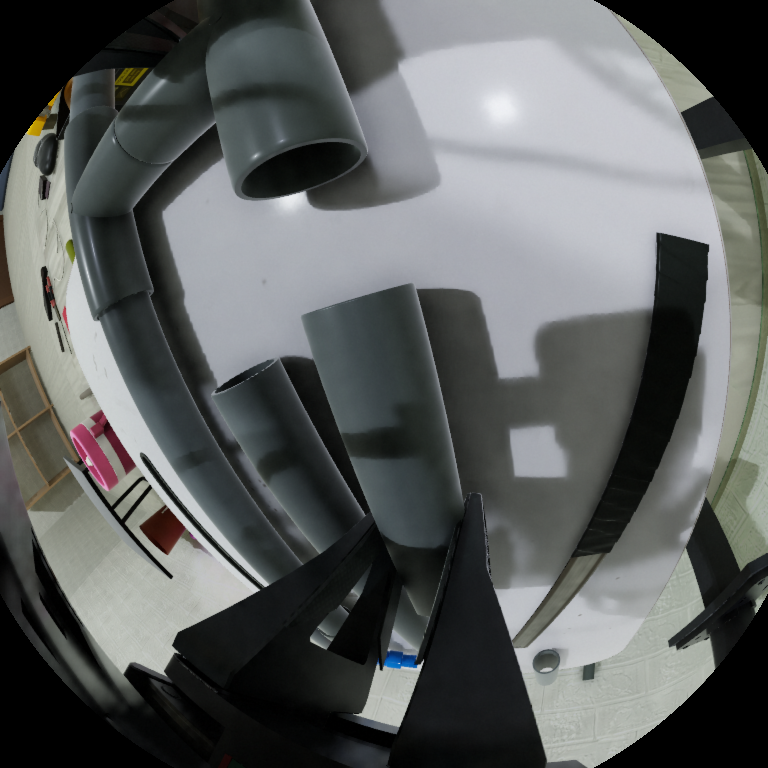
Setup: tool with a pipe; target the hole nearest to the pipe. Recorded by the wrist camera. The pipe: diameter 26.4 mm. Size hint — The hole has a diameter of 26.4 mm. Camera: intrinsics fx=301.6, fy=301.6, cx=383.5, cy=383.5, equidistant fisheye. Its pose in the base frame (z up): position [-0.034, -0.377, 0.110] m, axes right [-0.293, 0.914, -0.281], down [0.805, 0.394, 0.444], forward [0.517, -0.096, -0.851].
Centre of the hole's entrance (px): [301, 171]
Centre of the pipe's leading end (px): [356, 297]
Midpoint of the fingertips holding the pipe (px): [432, 508]
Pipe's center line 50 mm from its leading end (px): [410, 481]
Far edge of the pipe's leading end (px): [355, 298]
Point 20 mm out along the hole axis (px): [325, 247]
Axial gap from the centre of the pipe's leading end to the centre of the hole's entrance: 33.2 mm
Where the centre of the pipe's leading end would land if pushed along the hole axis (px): [313, 163]
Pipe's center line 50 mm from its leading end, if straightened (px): [412, 471]

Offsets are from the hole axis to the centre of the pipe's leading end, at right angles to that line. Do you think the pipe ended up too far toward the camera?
Yes

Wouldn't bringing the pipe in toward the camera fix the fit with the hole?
No

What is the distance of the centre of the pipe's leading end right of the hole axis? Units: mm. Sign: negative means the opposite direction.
3.2

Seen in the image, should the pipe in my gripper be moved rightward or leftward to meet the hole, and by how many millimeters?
Leftward, 3.2 mm

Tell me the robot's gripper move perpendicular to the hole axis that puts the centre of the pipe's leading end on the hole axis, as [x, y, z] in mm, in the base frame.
[2.3, -3.4, -1.2]

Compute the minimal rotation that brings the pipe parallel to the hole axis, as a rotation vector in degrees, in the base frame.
[-3, 4, -1]

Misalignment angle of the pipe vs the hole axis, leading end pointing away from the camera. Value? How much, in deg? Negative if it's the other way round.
5

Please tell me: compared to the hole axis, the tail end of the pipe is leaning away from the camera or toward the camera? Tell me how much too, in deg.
Toward, 5°
